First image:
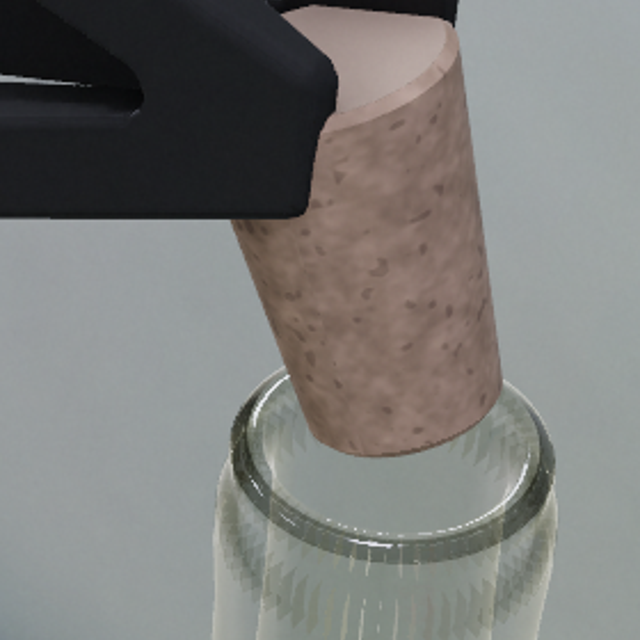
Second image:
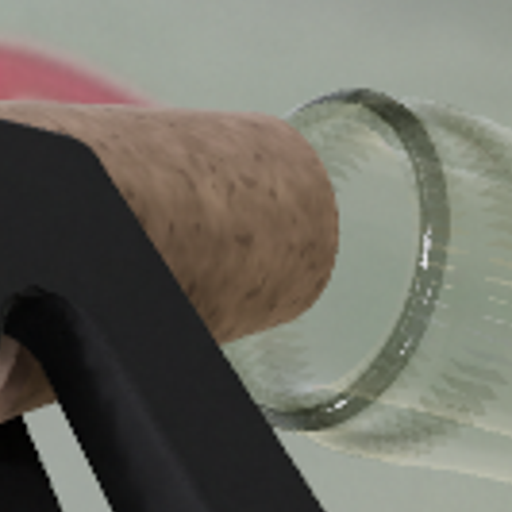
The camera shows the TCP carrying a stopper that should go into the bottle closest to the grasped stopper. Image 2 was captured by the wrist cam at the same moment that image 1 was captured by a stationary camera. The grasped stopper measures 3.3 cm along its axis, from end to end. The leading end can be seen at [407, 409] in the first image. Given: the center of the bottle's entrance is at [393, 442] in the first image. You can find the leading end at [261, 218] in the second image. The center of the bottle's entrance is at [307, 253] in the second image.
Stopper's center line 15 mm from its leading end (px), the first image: [368, 255]
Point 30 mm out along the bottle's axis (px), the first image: [420, 165]
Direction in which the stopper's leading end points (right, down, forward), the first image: [0.22, 0.84, 0.49]
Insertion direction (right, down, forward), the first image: [-0.06, 0.74, 0.67]
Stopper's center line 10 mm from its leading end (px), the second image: [170, 231]
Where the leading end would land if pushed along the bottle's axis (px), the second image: [312, 231]
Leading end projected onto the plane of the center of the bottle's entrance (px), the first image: [402, 455]
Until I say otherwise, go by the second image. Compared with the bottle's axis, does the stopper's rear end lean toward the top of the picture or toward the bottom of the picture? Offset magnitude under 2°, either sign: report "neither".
Down
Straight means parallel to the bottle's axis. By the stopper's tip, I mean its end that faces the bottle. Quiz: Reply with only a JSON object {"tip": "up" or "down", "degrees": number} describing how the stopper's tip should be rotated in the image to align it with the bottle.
{"tip": "down", "degrees": 16}
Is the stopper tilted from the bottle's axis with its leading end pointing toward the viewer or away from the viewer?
Away
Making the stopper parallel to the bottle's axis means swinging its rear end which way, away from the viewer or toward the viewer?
Away
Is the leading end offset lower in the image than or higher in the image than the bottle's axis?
Higher
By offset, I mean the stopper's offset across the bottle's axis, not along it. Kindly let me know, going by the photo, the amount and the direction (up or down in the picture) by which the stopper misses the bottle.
Up, 1.8 mm
